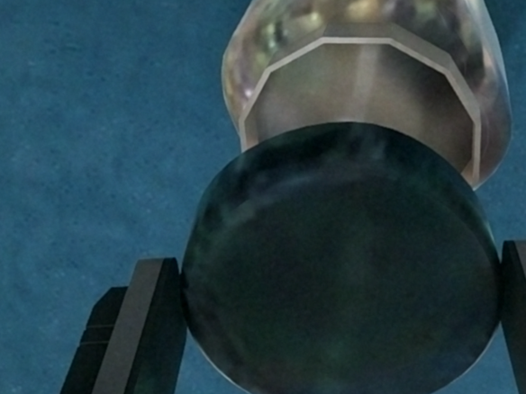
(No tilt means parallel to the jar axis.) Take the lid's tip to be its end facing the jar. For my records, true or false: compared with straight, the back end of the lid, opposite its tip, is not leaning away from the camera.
False
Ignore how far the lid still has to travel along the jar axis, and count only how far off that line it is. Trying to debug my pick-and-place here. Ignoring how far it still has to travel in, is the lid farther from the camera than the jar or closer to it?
Farther
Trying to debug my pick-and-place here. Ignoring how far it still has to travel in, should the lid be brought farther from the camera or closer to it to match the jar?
Closer
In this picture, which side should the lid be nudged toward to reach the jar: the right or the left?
It should be nudged toward the left.
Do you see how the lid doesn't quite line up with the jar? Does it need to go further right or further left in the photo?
It needs to go further left.
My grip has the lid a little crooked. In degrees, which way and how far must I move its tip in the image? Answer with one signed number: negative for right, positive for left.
-8°
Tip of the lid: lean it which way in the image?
Right
